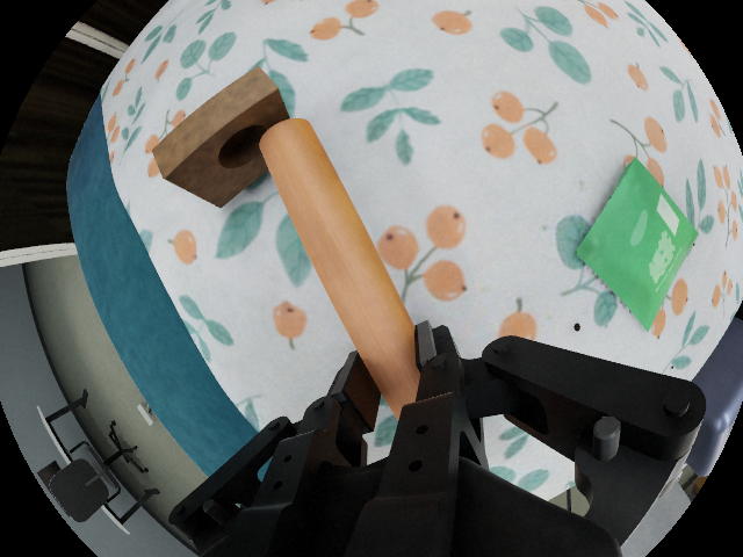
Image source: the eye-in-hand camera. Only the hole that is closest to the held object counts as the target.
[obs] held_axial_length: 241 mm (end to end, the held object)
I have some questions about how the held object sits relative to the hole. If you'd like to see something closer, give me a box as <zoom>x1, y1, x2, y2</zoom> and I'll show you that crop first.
<zoom>150, 0, 430, 280</zoom>
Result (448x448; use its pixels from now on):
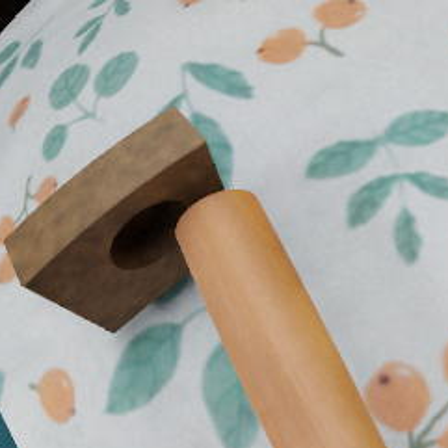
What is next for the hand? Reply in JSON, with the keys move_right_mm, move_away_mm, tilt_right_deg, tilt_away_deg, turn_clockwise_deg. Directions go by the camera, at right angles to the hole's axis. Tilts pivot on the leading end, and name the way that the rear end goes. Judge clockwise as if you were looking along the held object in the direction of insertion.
{"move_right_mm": -18.5, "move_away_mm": -5.0, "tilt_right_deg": 10, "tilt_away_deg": -1, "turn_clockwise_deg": 0}
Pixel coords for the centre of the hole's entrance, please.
[152, 236]
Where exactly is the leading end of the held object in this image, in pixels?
[216, 215]
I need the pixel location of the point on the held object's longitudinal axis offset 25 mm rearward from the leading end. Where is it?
[248, 282]
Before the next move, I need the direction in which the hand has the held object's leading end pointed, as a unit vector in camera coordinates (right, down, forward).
[-0.45, -0.89, -0.06]
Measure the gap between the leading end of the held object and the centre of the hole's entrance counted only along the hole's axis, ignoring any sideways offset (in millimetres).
4.8
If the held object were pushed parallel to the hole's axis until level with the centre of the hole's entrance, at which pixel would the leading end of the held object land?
[208, 206]
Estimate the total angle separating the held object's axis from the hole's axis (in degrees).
10
